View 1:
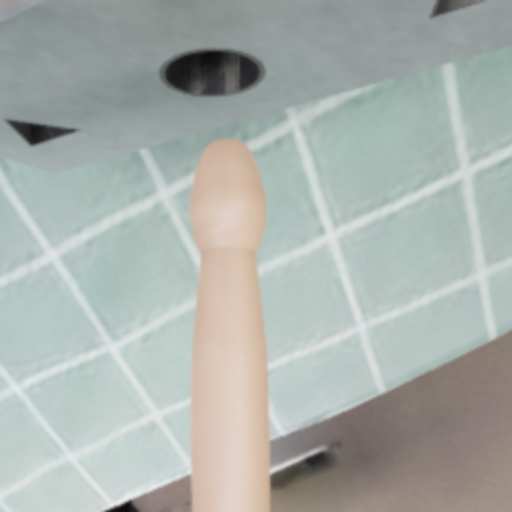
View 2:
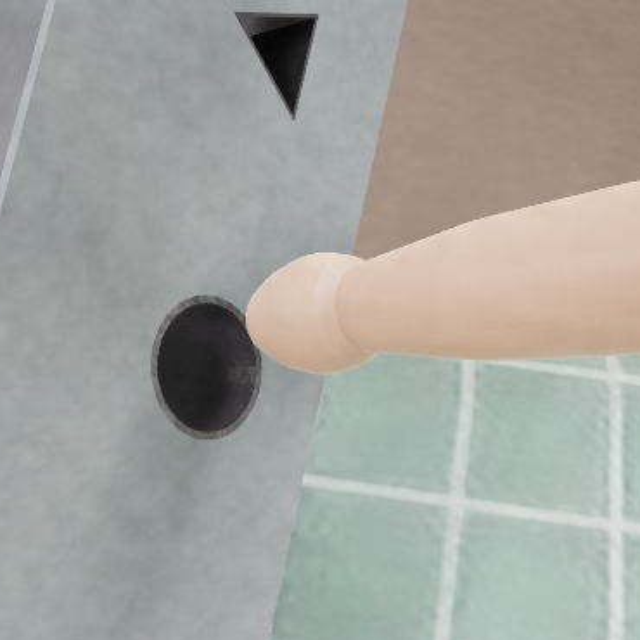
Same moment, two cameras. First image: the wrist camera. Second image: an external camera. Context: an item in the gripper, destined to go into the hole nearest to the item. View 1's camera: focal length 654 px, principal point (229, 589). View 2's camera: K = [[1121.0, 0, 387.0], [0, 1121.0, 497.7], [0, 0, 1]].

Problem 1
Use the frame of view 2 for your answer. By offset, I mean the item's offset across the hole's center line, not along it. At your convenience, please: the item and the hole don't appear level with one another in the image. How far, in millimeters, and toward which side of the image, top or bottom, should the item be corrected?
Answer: Toward the bottom, 5.8 mm
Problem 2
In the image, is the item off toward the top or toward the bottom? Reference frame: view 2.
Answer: Top
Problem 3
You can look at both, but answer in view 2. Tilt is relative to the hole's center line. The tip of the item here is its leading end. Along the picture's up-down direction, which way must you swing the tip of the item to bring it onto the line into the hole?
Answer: Upward
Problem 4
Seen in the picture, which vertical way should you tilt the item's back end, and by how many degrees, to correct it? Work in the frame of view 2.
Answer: Down, 3.8°
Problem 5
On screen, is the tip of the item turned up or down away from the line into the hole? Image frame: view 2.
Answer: down
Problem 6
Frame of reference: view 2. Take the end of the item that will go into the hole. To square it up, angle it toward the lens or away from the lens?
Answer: Toward the lens
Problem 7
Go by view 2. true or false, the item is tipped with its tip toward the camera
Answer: false
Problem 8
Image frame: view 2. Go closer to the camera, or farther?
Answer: Farther.
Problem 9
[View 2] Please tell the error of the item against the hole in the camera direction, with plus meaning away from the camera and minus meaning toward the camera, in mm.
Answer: -1.3 mm
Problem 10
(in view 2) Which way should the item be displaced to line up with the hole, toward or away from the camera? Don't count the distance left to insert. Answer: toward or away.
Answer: away
